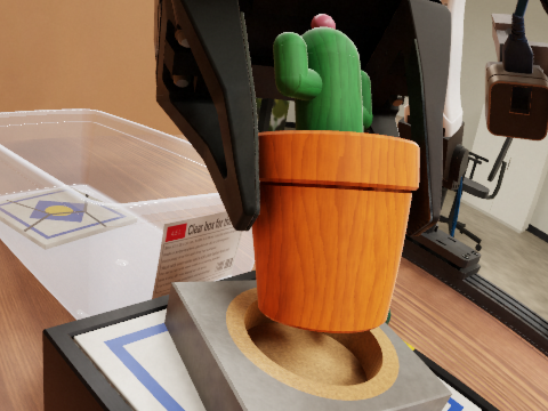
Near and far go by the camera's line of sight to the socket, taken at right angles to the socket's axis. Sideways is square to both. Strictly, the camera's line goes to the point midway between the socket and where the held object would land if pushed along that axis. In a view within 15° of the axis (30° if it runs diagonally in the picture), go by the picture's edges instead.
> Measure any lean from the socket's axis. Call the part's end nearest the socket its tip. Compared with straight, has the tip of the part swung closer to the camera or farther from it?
closer
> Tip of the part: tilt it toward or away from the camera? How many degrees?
Away, 11°
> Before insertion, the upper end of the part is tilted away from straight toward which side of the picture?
Left
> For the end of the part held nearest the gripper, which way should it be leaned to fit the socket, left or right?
right
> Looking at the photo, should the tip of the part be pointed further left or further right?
It should be pointed further left.
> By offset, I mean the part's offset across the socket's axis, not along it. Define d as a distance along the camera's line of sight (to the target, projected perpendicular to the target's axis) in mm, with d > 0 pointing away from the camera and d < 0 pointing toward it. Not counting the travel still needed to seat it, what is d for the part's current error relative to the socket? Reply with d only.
2
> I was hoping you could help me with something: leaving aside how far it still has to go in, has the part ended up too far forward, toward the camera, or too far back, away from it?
back
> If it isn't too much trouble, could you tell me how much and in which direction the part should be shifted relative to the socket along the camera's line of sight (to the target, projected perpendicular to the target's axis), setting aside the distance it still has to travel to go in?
2 mm toward the camera
